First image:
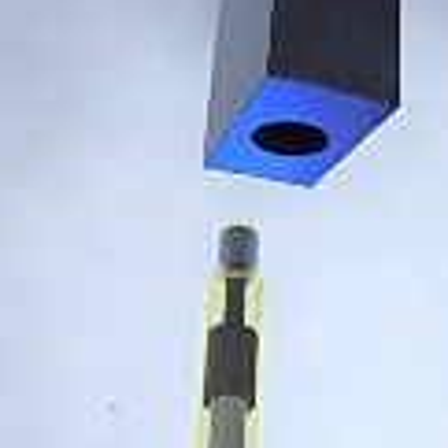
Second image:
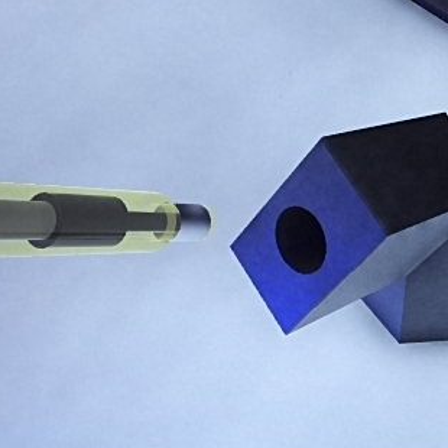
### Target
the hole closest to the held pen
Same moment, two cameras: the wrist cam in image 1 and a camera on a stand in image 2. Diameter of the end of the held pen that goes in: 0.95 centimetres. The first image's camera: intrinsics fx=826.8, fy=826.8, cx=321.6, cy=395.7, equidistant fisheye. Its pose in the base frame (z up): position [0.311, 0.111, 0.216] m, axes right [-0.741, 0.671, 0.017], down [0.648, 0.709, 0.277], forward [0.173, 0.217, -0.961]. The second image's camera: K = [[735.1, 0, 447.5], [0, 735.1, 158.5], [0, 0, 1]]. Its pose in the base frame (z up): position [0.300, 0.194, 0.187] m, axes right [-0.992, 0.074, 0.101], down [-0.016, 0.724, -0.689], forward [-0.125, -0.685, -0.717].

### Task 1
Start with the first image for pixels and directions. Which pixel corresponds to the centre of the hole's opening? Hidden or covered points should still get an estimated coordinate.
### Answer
(289, 139)
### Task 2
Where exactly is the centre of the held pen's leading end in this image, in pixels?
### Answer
(239, 230)
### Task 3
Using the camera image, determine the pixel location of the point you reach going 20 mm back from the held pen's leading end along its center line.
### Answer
(232, 337)
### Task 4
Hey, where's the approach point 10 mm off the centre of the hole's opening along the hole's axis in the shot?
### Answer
(286, 191)
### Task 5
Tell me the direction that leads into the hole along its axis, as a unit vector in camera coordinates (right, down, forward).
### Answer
[0.04, -0.99, 0.15]
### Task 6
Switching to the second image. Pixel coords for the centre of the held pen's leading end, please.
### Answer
(201, 222)
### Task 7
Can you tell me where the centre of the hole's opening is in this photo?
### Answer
(300, 240)
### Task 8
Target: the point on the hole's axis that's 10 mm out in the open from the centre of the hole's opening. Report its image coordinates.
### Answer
(261, 254)
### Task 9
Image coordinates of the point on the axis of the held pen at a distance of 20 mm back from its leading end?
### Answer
(108, 221)
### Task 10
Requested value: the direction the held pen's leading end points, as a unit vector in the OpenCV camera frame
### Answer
[0.39, 0.09, 0.92]
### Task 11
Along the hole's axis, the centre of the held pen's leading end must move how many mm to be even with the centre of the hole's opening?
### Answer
19.2 mm
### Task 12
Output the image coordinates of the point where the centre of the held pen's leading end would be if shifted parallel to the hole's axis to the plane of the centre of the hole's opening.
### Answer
(282, 199)
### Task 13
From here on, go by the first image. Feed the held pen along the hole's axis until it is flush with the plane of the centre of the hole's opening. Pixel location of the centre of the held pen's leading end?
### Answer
(247, 125)
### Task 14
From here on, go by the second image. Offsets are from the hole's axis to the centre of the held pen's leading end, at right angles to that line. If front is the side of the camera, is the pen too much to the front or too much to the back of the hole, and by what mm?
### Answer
Too much to the back, 1.2 mm.
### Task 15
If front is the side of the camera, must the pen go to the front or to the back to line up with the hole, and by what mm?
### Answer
To the front, 1.2 mm.
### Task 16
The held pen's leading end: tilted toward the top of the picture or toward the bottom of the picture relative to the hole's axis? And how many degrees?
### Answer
Down, 11°
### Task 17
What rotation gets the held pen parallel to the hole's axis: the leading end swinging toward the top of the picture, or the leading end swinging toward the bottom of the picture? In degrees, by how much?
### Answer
Up, 11°
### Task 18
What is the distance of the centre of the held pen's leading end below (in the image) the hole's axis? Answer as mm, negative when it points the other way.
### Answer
-8.5
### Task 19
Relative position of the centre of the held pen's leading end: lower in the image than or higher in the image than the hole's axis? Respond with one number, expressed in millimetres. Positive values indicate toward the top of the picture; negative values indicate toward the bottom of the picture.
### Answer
8.5
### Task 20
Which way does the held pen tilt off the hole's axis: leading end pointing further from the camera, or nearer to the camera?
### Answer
Further
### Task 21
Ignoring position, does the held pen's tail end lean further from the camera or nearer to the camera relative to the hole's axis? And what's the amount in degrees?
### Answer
Nearer, 14°
